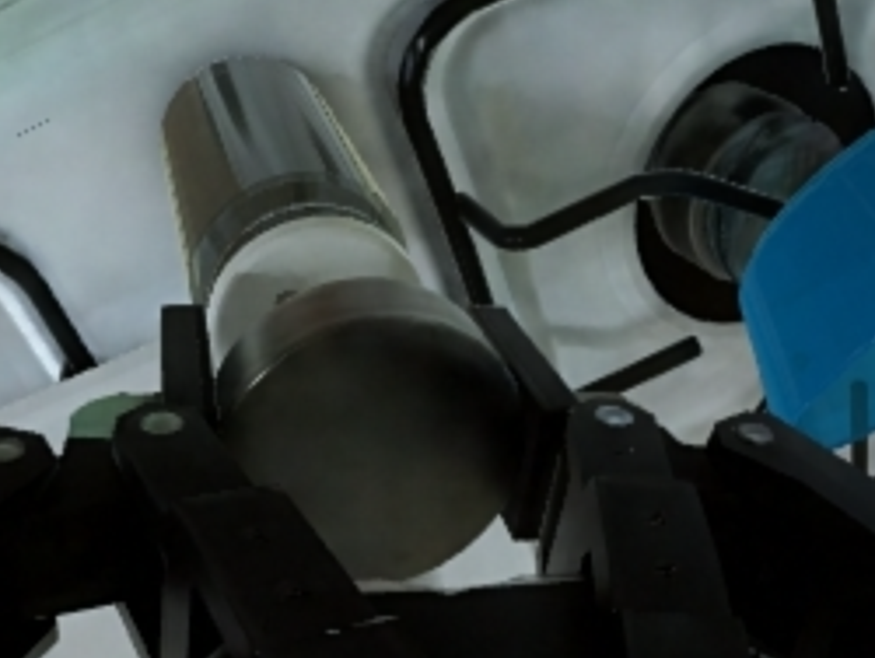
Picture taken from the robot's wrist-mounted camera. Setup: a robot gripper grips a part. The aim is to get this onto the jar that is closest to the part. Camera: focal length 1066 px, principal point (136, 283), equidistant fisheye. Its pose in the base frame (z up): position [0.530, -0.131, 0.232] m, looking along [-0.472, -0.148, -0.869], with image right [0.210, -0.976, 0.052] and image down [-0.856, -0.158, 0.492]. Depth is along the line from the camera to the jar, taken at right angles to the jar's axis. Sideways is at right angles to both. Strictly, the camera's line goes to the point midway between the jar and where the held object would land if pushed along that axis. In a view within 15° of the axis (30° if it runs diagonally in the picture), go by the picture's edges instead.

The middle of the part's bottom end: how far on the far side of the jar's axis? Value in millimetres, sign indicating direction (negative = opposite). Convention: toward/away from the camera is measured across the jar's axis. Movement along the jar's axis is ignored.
-8
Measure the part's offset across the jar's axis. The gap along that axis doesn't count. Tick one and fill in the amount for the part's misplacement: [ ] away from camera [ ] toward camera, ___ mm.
Toward camera, 8 mm
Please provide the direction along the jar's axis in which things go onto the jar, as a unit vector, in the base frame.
[0.00, 0.00, -1.00]
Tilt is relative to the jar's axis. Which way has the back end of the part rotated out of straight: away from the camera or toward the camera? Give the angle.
Toward the camera, 8°
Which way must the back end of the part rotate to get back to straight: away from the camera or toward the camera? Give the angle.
Away from the camera, 8°
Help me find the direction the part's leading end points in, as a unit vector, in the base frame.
[-0.11, -0.07, -0.99]
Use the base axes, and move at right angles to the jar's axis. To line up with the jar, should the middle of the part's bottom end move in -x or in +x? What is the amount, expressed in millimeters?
-x, 7 mm
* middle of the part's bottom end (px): (355, 414)
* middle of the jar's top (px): (321, 329)
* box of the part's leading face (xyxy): [205, 275, 497, 536]
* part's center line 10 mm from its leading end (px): (368, 450)
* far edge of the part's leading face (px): (395, 526)
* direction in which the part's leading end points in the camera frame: [-0.01, -0.38, 0.92]
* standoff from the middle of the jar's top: 35 mm
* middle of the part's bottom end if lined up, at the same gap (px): (366, 452)
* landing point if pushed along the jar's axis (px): (310, 294)
